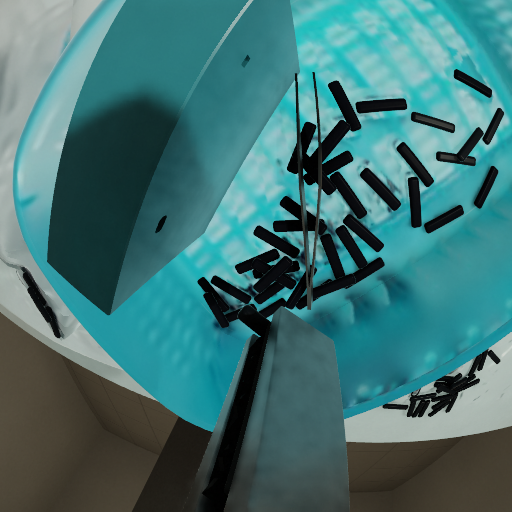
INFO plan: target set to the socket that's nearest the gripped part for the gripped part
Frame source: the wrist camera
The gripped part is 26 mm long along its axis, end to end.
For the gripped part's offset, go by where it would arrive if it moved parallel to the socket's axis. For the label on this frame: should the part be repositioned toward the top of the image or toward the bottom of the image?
Top
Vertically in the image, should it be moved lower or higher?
Higher
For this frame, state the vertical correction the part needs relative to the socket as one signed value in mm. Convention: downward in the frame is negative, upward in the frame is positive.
+8 mm
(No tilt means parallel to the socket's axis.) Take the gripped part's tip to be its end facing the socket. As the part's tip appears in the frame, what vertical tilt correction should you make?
Tip tilted down
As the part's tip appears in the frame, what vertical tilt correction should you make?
Tip tilted down
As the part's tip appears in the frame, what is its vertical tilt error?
Tip tilted up
